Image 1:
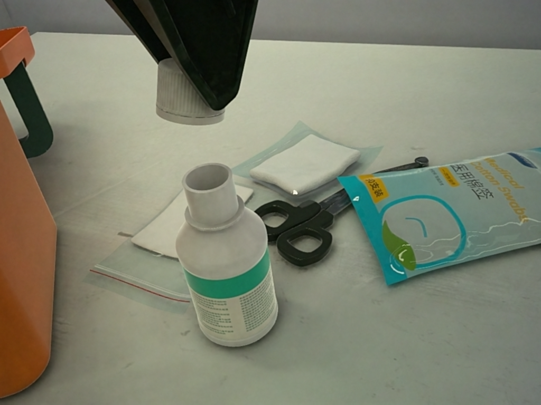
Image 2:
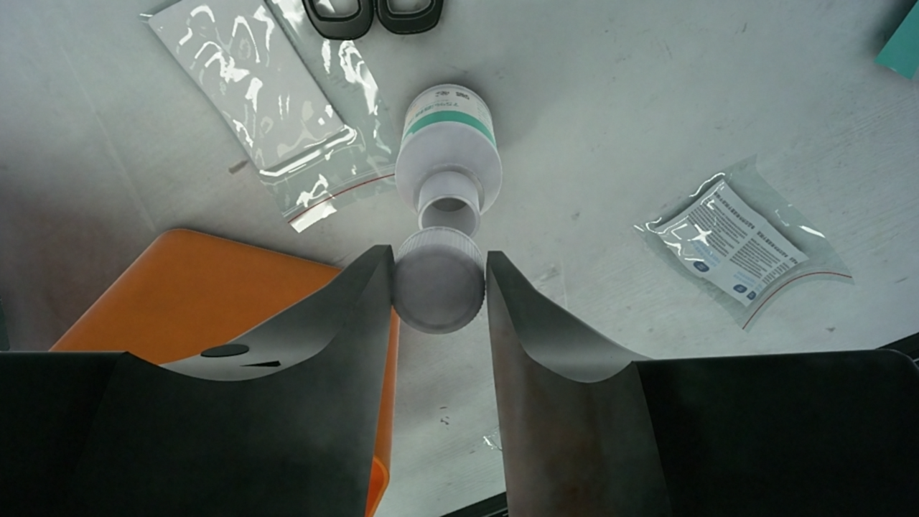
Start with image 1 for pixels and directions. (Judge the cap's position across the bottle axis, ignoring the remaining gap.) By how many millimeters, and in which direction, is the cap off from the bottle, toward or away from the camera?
2.9 mm away from the camera
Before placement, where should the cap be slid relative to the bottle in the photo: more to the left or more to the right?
It should be slid more to the right.
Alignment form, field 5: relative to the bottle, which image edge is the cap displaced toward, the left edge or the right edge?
Left edge
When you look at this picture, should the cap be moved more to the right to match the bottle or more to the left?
right
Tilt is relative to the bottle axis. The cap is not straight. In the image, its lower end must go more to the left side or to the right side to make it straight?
right
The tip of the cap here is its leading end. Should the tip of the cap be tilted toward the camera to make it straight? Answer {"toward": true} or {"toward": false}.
{"toward": false}
